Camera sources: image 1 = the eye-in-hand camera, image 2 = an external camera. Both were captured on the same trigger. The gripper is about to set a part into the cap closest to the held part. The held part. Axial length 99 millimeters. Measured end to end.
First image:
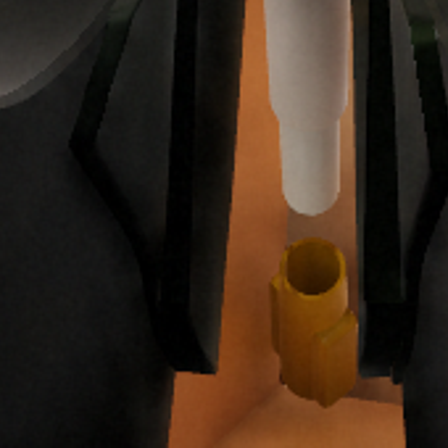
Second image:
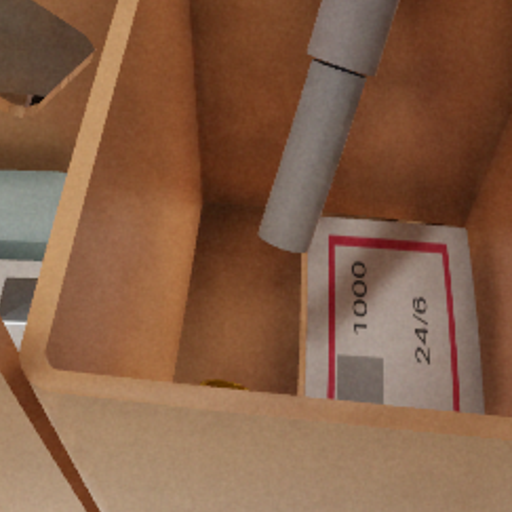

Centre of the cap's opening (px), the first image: [312, 268]
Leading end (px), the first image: [311, 187]
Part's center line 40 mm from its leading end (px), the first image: [307, 37]
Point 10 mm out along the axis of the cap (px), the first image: [312, 229]
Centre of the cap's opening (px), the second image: [230, 393]
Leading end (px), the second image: [283, 240]
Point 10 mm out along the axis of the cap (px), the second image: [249, 333]
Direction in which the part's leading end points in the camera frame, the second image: [-0.22, 0.84, 0.49]
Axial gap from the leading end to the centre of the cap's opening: 25 mm
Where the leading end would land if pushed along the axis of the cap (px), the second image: [233, 402]
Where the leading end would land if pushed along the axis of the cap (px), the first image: [311, 289]
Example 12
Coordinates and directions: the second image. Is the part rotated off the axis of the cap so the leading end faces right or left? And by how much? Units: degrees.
Left, 2 degrees
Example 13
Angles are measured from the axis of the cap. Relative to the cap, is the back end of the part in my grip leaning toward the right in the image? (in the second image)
Yes
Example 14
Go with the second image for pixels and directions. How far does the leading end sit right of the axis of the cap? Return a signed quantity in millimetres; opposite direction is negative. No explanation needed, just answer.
1
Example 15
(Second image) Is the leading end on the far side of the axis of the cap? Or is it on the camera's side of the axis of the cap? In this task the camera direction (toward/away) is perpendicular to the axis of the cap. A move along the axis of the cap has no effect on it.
Camera's side
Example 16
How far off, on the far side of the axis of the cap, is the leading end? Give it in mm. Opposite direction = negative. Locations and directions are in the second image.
-3
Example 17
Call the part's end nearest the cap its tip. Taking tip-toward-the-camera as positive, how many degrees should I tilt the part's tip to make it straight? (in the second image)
9 degrees
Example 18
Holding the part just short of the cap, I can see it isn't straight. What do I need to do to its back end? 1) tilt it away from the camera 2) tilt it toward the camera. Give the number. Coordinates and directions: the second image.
1
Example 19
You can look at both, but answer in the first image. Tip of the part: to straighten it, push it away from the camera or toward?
Toward
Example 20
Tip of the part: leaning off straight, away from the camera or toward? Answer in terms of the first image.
Away
